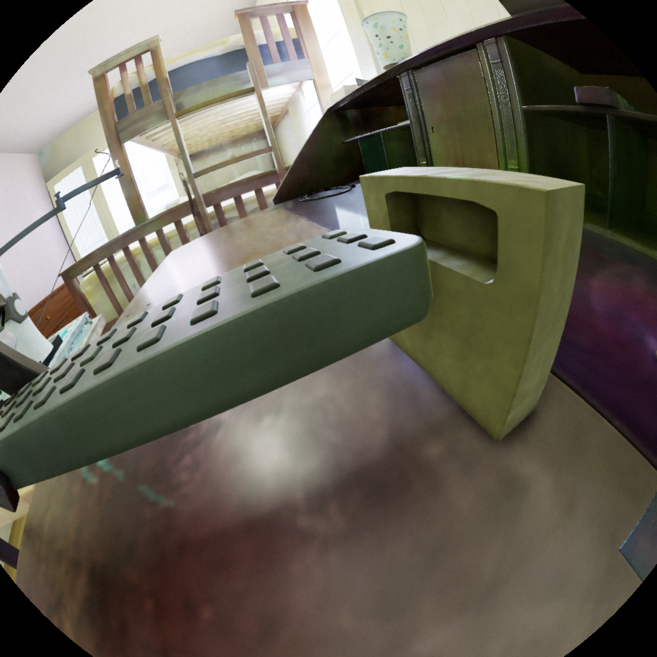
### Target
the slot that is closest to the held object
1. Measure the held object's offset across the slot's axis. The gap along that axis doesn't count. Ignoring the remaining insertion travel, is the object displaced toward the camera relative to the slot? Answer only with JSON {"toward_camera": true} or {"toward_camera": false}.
{"toward_camera": false}

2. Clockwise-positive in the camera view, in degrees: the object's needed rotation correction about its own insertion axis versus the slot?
6°

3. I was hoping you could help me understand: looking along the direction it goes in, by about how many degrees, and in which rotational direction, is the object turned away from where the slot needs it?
6° counterclockwise

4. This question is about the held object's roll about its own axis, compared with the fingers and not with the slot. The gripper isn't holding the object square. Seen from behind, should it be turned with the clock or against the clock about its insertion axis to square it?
It should be turned with the clock.

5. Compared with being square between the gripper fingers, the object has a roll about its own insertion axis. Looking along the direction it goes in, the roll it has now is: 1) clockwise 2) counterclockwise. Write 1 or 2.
2

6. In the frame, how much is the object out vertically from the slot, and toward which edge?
4 mm, toward the bottom edge

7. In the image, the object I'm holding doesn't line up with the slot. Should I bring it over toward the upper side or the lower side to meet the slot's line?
upper

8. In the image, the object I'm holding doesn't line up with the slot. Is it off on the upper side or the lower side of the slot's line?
lower
